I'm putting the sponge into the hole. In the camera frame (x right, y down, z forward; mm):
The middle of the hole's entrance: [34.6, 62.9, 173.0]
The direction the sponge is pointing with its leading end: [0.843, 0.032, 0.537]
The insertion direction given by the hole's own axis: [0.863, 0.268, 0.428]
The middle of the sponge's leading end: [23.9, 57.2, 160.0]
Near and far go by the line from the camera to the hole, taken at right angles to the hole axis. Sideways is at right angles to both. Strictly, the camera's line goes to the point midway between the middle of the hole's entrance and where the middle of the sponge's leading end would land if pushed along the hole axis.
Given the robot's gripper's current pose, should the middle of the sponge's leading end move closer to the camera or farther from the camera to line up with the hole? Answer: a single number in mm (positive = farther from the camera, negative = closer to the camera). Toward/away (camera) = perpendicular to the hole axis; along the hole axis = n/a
7
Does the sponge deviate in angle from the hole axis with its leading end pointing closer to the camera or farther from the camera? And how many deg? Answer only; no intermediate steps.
3 deg farther
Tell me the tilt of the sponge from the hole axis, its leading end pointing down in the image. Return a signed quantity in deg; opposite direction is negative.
-15
